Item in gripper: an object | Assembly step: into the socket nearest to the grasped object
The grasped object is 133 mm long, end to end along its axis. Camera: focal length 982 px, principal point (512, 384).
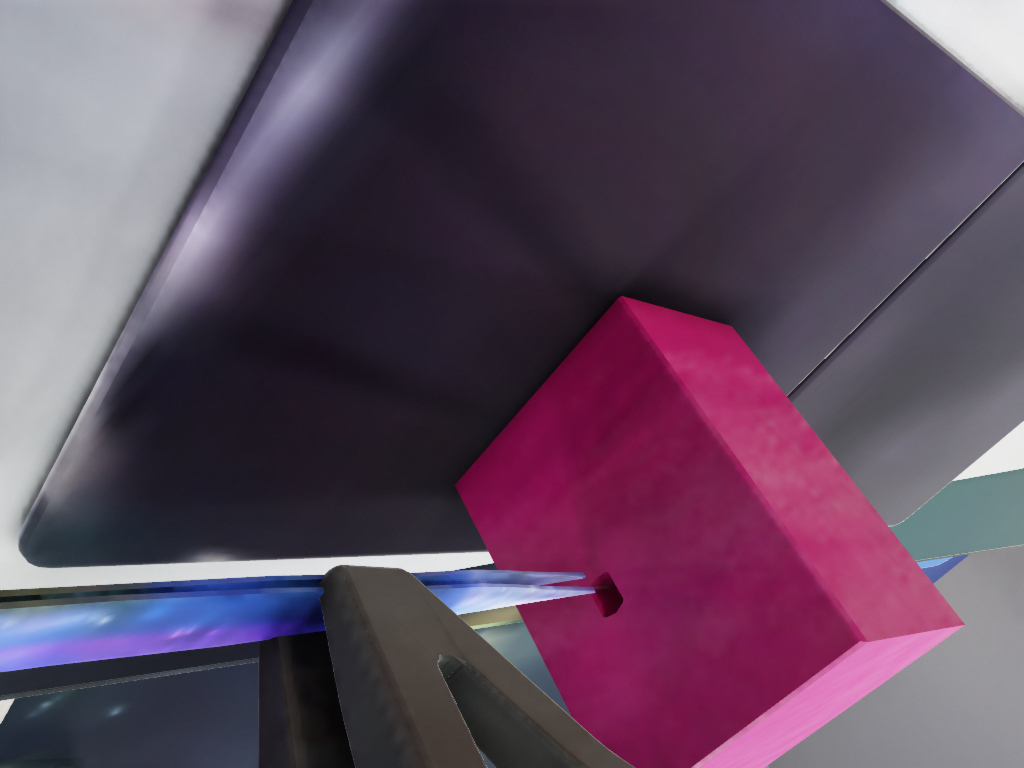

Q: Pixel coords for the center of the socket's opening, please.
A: (606, 595)

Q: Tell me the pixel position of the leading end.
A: (588, 582)

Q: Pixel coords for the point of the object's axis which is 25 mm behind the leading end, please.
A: (530, 587)

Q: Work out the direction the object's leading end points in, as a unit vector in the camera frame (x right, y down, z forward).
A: [0.45, 0.14, 0.88]

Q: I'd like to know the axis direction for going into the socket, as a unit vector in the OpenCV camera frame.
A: [0.70, 0.11, 0.71]

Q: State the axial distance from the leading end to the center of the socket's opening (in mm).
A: 2.4

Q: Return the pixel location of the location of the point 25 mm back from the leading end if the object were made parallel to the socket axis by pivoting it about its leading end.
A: (494, 588)

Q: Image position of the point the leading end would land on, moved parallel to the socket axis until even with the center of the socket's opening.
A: (596, 582)

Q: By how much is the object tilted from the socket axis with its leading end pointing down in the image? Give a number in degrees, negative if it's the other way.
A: -0.9

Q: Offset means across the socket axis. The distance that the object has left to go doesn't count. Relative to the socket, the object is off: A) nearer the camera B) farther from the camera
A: B

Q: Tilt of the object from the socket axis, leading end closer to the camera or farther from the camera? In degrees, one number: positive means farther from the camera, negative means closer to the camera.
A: 17.2

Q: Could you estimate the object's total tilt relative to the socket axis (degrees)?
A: 17.2
